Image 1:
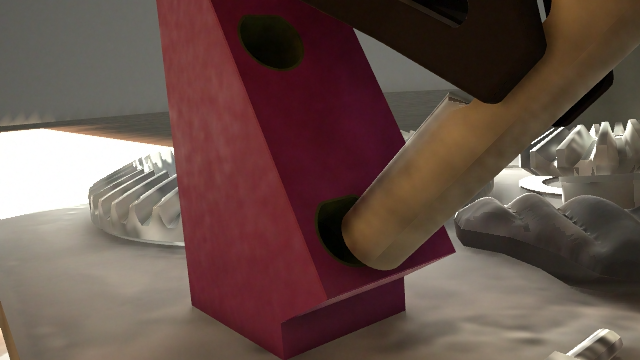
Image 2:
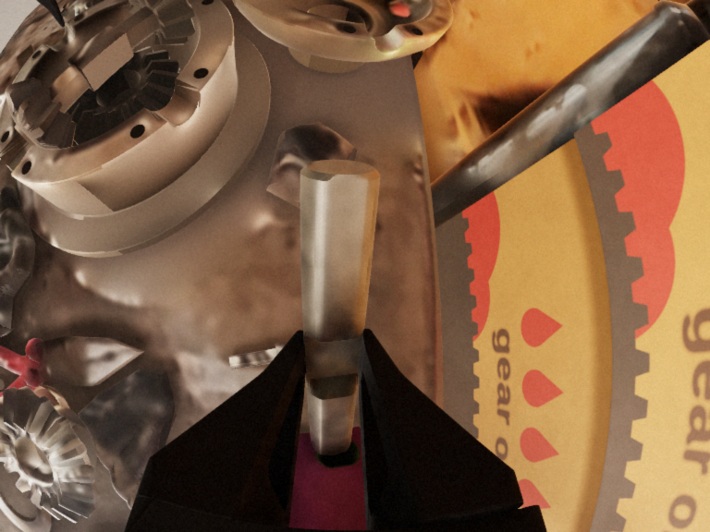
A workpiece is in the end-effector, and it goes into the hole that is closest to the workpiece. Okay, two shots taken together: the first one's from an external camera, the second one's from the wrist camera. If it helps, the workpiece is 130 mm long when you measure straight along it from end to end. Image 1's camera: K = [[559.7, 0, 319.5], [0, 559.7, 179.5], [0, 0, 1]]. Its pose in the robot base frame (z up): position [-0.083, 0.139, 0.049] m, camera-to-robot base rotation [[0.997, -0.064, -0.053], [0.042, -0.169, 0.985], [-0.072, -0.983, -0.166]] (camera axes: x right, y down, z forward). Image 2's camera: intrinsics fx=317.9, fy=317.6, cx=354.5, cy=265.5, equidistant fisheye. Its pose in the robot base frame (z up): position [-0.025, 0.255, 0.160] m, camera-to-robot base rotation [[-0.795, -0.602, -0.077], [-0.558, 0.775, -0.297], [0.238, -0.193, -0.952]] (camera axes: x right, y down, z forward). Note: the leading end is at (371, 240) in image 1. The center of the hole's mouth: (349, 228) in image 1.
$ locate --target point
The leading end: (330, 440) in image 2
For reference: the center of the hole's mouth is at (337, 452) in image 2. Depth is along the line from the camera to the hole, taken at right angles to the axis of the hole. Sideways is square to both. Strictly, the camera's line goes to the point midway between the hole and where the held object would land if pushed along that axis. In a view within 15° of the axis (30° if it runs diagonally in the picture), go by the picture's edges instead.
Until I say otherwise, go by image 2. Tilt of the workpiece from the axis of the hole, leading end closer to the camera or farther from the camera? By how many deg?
Farther, 12.0 degrees

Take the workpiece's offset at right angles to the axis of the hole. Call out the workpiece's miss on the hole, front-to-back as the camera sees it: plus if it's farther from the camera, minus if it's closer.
+4.8 mm

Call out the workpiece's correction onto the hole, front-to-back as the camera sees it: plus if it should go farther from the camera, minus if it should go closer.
-4.8 mm
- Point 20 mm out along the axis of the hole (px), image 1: (391, 200)
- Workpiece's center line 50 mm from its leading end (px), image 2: (332, 380)
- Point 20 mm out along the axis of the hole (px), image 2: (339, 426)
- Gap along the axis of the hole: 3.5 mm
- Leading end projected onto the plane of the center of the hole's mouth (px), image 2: (330, 445)
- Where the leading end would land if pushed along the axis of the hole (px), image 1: (364, 244)
